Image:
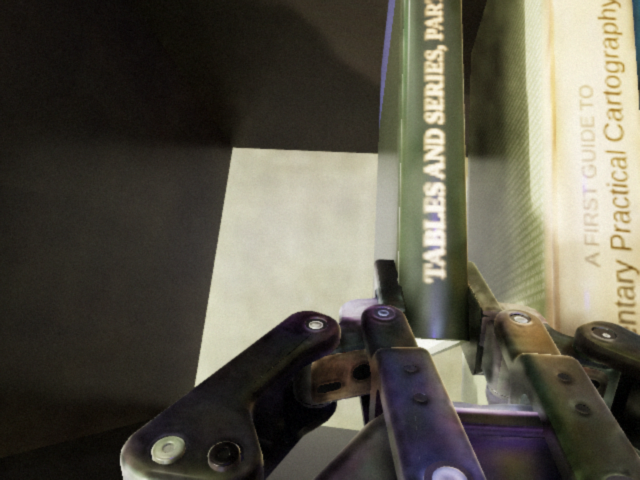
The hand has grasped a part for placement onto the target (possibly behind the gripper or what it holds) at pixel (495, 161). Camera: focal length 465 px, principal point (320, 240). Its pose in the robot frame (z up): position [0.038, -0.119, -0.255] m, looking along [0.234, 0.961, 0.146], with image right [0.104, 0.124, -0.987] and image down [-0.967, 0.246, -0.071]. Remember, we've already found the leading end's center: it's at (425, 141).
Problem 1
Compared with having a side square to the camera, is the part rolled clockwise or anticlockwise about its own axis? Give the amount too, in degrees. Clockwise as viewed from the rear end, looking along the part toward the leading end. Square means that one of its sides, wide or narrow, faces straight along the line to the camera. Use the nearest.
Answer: anticlockwise, 30°

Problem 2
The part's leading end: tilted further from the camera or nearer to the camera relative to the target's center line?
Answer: further

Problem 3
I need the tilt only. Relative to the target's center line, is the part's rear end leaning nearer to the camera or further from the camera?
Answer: nearer

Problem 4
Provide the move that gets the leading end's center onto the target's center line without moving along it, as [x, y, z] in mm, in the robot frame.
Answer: [-14.7, -10.7, 0.0]

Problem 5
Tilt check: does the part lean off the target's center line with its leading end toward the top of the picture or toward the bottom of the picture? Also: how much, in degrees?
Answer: 0°

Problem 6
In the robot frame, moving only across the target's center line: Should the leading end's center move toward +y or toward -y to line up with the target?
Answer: -y

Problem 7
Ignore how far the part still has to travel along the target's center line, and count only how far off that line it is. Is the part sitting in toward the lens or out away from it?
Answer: out

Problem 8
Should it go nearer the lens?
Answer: Yes

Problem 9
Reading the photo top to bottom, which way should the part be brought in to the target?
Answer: Toward the bottom

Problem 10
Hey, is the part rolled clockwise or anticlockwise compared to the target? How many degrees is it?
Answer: anticlockwise, 4°

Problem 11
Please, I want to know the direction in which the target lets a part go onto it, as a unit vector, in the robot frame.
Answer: [0.00, 0.00, -1.00]
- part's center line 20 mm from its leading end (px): (388, 140)
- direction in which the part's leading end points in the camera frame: [1.00, 0.05, -0.07]
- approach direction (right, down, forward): [0.99, 0.07, -0.15]
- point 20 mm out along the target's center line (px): (454, 159)
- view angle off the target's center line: 79°
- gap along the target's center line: 34 mm
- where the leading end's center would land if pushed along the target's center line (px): (490, 144)
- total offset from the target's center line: 18 mm
